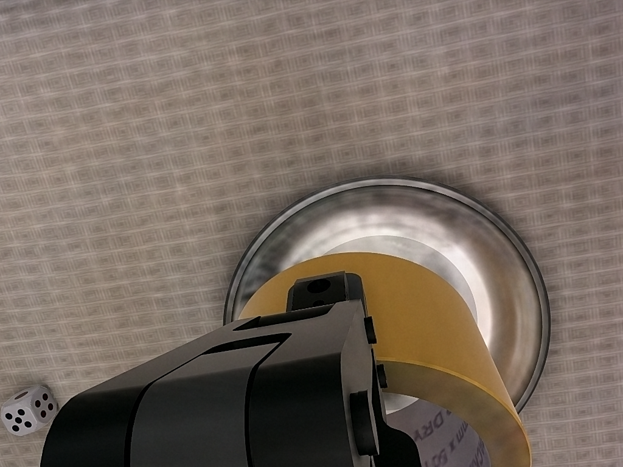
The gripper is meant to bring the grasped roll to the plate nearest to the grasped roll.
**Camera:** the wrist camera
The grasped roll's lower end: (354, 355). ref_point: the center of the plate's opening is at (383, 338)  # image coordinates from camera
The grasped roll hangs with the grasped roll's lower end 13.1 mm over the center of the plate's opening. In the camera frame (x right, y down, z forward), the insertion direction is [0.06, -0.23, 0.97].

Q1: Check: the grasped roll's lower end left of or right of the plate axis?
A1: Left
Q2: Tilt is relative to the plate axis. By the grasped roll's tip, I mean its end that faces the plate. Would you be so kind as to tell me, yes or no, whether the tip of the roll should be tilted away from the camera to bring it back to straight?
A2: Yes
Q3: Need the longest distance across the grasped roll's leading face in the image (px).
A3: 245 px
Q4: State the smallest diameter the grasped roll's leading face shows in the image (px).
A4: 185 px
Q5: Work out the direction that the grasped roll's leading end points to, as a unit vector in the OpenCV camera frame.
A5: [0.03, -0.47, 0.88]
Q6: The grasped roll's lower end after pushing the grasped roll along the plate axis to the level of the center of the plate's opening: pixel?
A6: (353, 340)
